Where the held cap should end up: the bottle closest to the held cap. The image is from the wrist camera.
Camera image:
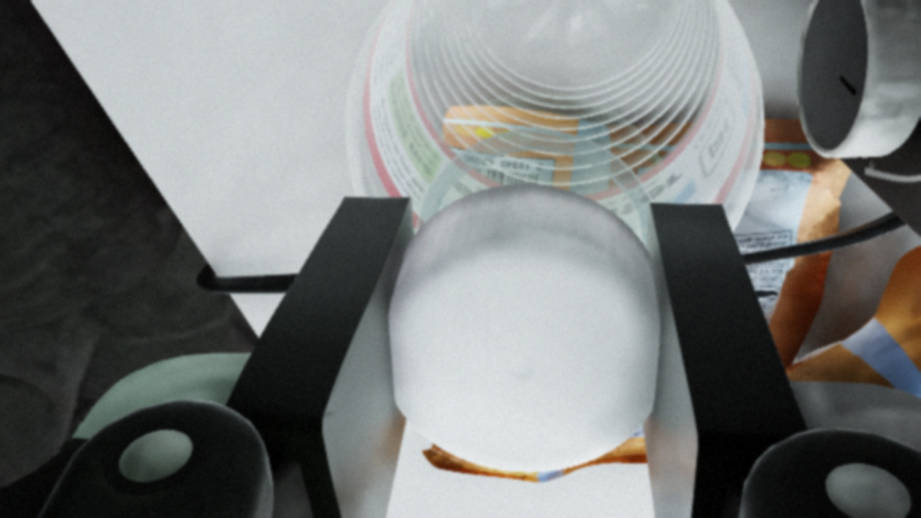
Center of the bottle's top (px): [535, 249]
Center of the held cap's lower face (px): [525, 305]
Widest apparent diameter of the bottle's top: 245 px
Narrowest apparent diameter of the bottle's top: 215 px
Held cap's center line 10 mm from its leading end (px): [521, 362]
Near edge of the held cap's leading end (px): [540, 184]
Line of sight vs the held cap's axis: 32.4 degrees
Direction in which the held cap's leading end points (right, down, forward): [0.10, -0.49, 0.87]
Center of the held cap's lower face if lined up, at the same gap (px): [529, 302]
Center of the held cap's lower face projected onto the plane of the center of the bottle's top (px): [532, 251]

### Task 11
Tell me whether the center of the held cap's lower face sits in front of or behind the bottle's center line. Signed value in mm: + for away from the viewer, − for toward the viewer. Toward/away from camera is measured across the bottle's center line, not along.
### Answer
0

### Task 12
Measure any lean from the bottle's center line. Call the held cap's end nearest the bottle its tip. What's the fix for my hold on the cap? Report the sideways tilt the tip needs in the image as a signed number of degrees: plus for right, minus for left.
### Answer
2.1°

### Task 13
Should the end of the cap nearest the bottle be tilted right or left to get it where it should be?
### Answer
right
